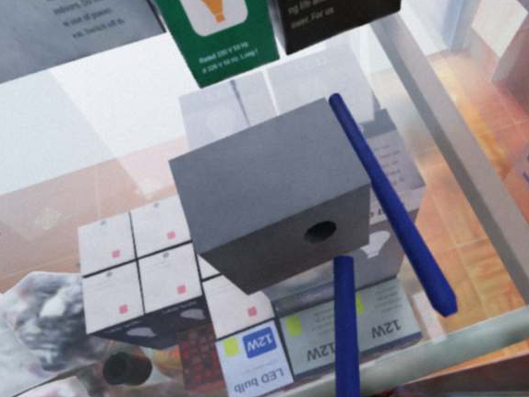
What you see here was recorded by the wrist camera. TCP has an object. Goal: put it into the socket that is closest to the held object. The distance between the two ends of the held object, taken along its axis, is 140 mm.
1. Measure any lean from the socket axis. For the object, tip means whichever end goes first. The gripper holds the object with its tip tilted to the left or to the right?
The tip is tilted to the right.

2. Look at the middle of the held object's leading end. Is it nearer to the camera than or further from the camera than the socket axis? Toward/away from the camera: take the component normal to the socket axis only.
further

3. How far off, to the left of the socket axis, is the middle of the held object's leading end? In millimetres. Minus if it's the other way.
-3.8

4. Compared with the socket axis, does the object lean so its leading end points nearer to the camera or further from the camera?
nearer

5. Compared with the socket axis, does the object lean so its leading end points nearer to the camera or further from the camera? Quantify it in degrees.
nearer, 2°
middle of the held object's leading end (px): (343, 259)
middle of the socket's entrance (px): (320, 232)
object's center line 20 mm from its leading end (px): (345, 310)
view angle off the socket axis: 60°
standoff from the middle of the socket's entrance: 13.3 mm
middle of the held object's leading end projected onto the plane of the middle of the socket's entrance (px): (330, 231)
